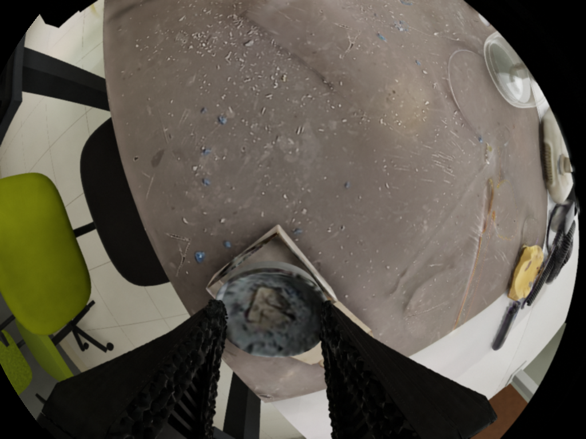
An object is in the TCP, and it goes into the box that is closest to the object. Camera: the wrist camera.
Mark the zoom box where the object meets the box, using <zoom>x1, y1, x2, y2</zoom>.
<zoom>200, 180, 400, 380</zoom>
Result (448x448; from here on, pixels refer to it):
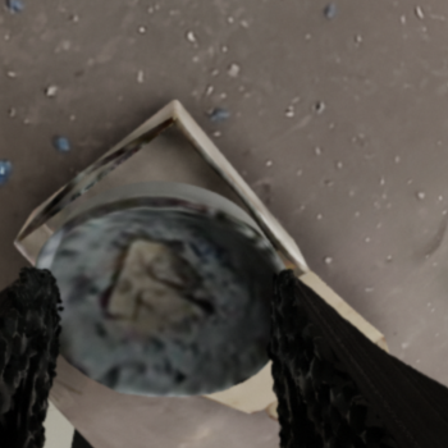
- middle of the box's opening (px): (162, 264)
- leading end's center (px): (161, 280)
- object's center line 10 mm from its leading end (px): (160, 306)
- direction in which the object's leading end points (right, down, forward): [-0.05, -0.20, 0.98]
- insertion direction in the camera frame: [-0.06, -0.22, 0.97]
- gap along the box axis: 11.2 mm
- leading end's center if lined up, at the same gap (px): (161, 291)
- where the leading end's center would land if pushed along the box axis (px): (162, 253)
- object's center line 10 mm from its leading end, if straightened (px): (160, 307)
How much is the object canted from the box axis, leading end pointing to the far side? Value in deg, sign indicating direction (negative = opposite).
+1
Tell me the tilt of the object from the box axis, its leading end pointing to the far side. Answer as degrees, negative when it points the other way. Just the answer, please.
+1
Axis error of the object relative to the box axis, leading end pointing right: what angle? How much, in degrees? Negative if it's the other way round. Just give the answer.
0
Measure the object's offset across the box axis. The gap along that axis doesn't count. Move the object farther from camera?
Yes
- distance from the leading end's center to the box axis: 3.1 mm
